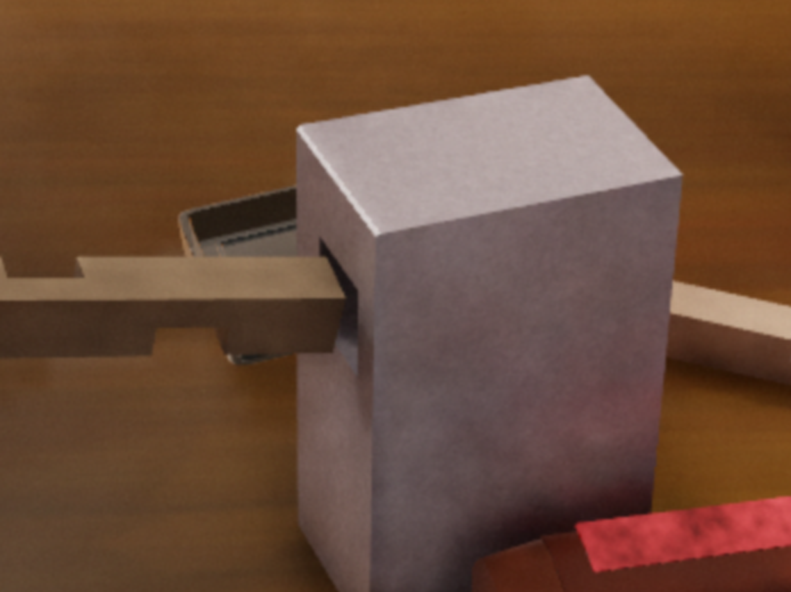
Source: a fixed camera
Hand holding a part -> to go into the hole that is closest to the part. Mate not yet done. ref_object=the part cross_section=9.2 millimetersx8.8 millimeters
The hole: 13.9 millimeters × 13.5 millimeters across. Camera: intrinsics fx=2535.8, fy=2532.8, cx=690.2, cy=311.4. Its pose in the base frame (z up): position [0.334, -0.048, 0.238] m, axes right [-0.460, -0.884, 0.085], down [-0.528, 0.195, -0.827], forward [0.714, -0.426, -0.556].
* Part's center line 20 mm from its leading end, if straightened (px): (180, 335)
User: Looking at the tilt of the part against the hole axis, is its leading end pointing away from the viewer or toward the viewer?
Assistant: Away
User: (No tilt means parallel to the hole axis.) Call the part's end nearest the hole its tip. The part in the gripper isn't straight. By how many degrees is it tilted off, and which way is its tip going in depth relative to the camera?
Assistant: 2°, tip away from the camera
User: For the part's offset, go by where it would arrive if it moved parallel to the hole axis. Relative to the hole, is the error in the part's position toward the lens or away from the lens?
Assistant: Toward the lens
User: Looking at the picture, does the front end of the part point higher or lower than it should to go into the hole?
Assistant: lower
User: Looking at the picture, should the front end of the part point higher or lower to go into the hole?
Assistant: higher
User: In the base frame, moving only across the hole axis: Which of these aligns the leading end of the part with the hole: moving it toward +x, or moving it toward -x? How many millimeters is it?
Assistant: 2.2 mm +x
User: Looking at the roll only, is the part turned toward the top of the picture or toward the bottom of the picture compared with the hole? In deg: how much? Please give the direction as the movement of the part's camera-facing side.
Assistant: 4 deg down
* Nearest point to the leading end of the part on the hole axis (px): (323, 309)
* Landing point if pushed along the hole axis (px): (344, 301)
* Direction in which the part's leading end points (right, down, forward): [0.89, -0.01, 0.46]
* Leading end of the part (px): (329, 304)
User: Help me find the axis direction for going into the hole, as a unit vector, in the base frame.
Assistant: [0.00, -1.00, 0.00]
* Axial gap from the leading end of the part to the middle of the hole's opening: 2.1 mm
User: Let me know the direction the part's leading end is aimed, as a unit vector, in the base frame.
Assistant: [-0.08, -0.98, -0.17]
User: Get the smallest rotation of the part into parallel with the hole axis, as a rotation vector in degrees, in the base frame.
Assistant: [-10, 0, 4]
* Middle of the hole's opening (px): (338, 306)
